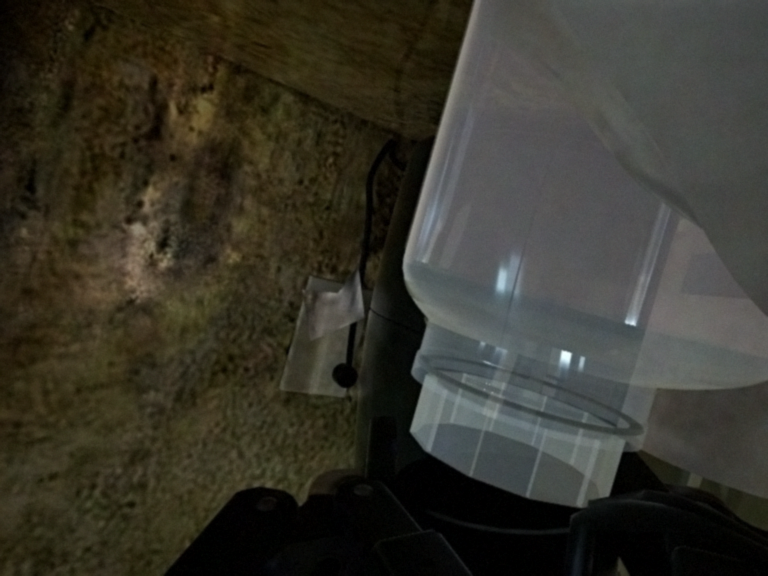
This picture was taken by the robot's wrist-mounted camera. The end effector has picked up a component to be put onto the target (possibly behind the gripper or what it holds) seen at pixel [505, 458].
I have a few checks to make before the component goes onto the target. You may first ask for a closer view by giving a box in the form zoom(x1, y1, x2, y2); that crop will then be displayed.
zoom(330, 176, 730, 576)
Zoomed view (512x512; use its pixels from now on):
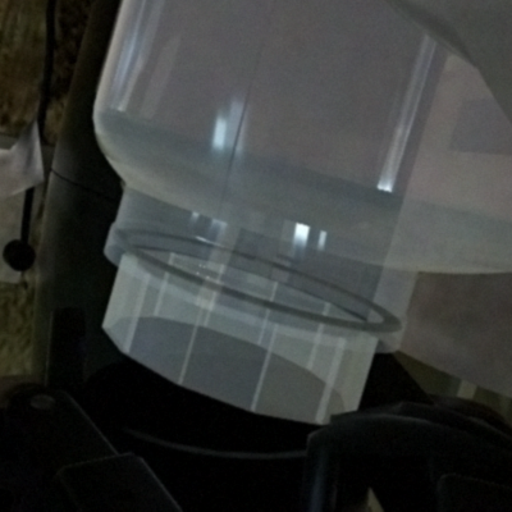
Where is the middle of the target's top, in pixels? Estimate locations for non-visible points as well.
(224, 361)
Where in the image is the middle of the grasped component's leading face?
(220, 396)
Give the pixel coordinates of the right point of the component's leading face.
(370, 415)
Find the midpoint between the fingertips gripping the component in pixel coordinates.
(203, 345)
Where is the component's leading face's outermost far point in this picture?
(230, 354)
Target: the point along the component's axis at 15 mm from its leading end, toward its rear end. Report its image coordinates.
(217, 471)
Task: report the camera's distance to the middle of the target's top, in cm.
15.1 cm
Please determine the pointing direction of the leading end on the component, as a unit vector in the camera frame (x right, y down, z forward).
[0.02, -1.00, -0.02]
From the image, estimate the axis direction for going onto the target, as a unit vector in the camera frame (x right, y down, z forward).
[0.27, -0.96, -0.04]
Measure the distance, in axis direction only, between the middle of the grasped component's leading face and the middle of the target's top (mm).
7.5 mm
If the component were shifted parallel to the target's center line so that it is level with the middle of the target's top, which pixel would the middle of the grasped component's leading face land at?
(230, 359)
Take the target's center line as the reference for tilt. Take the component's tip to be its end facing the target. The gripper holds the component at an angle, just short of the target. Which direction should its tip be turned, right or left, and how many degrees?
Right, 14 degrees
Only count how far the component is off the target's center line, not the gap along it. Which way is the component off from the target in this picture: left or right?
right
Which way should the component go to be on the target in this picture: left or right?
left
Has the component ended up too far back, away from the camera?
Yes
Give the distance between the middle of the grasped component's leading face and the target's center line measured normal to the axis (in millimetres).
2.9 mm
